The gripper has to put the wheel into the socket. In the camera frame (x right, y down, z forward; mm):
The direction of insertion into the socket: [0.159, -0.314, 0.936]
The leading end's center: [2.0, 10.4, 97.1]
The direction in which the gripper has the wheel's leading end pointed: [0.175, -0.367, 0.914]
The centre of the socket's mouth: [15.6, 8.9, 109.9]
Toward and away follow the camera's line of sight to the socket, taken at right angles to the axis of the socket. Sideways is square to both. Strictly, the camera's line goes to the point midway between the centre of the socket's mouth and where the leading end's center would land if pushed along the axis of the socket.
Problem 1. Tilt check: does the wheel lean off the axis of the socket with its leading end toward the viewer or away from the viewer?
toward
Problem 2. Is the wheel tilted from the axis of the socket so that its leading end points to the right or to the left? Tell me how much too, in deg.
0°
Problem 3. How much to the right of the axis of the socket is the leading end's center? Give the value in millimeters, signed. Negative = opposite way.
-11.7
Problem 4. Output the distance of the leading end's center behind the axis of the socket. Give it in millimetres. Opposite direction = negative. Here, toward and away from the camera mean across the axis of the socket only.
-0.9
